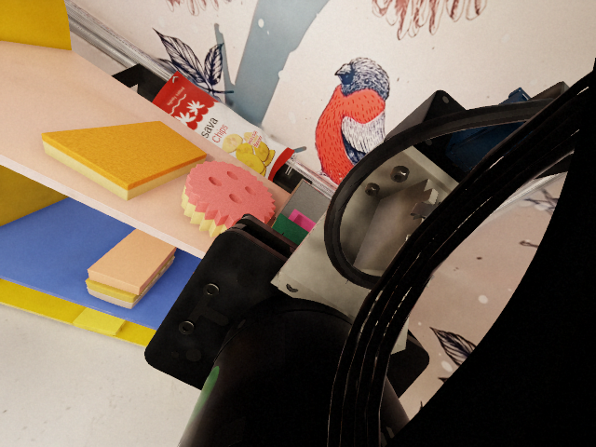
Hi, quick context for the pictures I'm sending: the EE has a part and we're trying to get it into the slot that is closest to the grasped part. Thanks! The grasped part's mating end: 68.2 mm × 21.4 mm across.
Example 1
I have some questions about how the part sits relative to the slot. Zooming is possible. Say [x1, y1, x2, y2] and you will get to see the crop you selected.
[220, 170, 360, 310]
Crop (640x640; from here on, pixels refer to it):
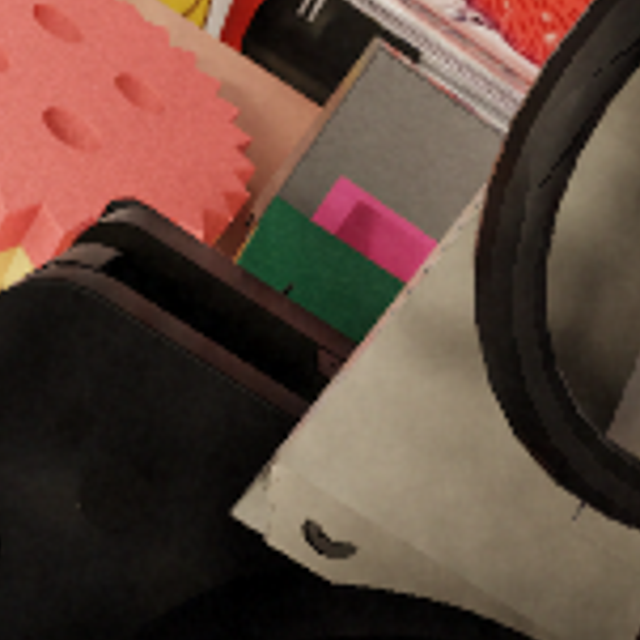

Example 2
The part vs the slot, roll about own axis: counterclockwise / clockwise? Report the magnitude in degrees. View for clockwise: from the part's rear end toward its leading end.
Counterclockwise, 1.1°

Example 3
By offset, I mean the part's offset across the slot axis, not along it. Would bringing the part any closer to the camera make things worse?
Yes

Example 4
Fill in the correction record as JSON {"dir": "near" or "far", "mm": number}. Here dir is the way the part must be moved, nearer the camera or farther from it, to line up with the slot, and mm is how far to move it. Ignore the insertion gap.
{"dir": "far", "mm": 6.0}

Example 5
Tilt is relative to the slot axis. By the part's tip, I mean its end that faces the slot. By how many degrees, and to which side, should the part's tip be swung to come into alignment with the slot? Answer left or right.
3.5 degrees, left

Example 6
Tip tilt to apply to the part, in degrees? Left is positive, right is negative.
+3.5°
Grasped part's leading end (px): (355, 288)
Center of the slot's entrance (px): (433, 294)
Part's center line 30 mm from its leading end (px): (348, 330)
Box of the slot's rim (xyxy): [314, 198, 547, 383]
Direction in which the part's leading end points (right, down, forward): [0.05, -0.31, 0.95]

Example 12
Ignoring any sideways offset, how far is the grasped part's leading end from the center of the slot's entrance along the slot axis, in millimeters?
Can't tell exactly at this size: probably 0 to 19 mm. A closer look would settle it.
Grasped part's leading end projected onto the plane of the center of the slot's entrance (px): (355, 286)
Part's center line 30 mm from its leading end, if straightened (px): (355, 331)
